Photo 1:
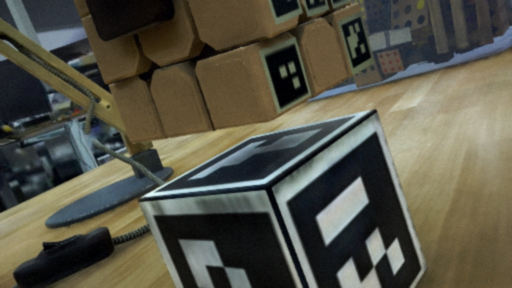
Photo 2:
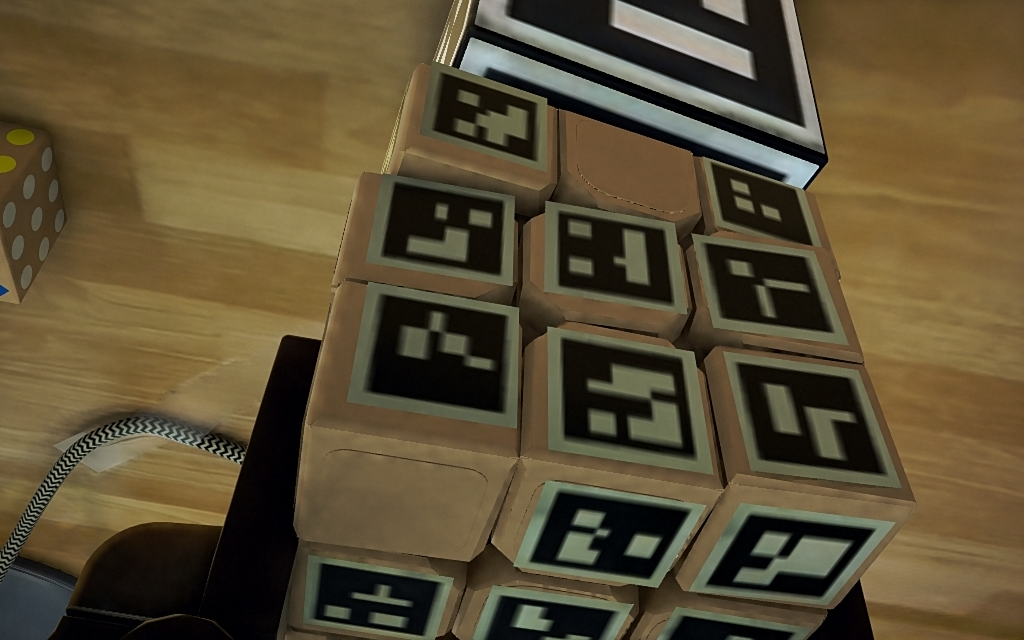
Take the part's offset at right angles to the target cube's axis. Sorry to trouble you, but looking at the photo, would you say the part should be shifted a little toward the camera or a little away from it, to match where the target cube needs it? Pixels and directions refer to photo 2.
away

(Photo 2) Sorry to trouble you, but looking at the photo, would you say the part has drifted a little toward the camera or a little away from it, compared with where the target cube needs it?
toward

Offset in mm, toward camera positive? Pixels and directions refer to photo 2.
3.8 mm

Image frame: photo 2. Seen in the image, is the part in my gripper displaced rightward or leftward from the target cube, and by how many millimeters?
Leftward, 3.4 mm

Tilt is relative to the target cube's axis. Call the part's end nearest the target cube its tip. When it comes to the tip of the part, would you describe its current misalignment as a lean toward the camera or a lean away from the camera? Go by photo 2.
Away

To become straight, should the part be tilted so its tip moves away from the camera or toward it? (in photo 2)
It should be tilted so its tip moves toward the camera.

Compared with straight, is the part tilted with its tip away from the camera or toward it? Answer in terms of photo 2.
It's tilted with its tip away from the camera.

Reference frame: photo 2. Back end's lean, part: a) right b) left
a
